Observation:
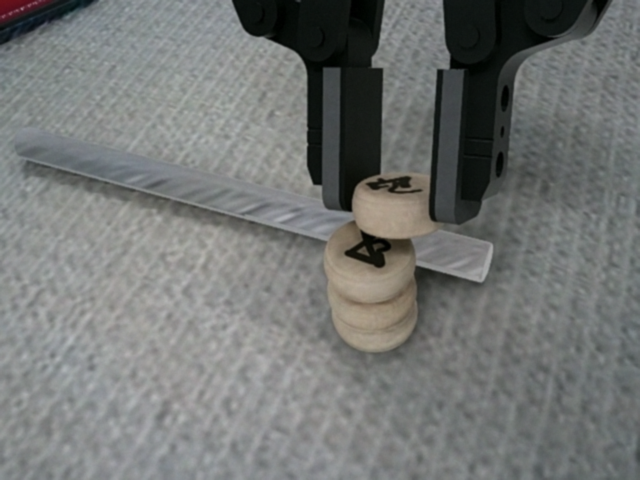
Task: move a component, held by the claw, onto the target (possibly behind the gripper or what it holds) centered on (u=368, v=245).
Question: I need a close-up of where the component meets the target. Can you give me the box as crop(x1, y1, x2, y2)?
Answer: crop(270, 80, 500, 310)
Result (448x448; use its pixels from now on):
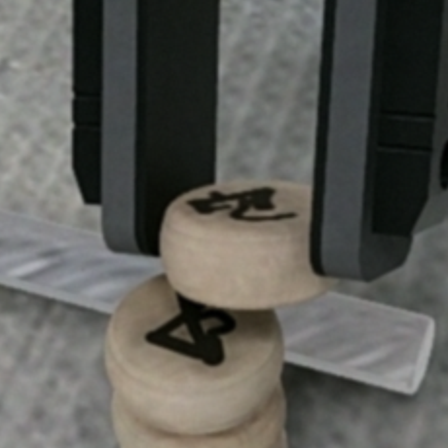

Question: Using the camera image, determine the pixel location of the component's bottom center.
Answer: [254, 281]

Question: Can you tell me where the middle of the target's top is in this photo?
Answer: [192, 321]

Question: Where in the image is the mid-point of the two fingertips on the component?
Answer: [259, 205]

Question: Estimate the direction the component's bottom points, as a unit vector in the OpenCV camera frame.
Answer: [0.06, 0.93, 0.37]

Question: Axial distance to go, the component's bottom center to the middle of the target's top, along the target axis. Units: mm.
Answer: 5.5 mm

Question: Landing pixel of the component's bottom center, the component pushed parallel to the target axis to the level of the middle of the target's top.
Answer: [255, 309]

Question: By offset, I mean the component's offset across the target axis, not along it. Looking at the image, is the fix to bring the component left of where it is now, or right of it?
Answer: The fix is to bring it left.

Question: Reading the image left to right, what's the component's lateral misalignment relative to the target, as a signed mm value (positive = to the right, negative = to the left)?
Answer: +8.8 mm

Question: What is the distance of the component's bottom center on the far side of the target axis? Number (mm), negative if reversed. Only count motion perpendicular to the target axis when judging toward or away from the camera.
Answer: 1.9

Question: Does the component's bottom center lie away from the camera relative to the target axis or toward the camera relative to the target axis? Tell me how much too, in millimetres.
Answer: 1.9 mm away

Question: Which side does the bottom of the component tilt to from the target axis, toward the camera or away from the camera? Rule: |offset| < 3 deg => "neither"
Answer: Toward

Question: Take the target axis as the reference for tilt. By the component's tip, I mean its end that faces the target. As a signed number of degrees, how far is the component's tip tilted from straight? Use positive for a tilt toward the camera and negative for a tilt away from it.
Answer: +23.5°
